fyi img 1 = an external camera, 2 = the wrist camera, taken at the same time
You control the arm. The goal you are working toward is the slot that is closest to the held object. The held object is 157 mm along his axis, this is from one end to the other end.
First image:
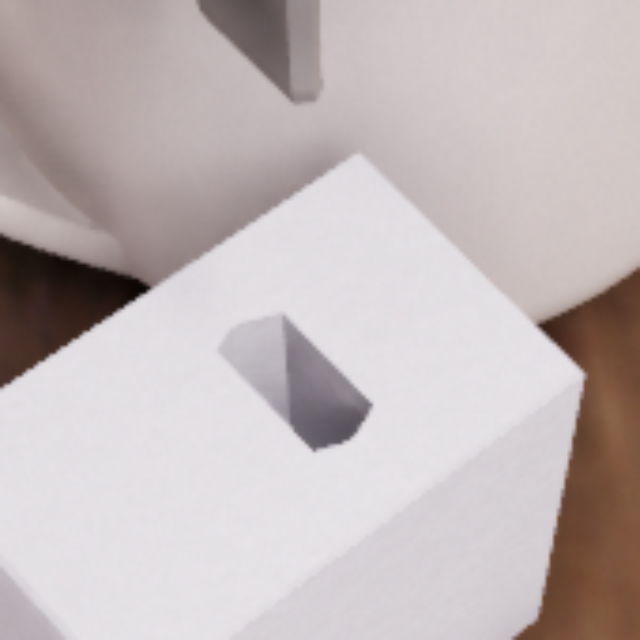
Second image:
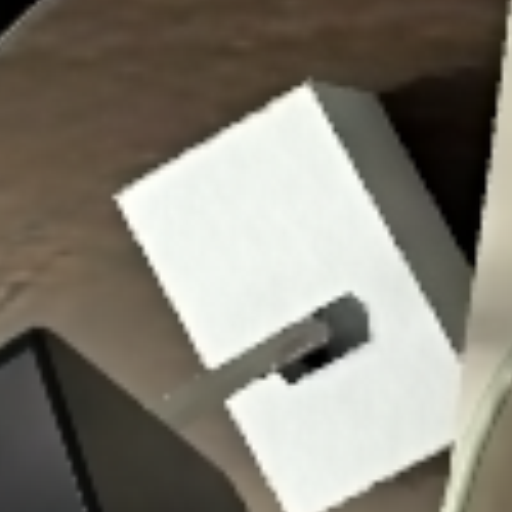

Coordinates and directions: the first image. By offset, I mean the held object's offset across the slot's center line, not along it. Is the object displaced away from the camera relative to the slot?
Yes
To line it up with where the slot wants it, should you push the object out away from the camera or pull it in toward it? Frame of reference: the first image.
Pull in
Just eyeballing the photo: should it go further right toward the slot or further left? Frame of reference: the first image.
It should go further right.
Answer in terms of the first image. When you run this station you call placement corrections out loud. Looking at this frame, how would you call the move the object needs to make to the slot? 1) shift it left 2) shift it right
2
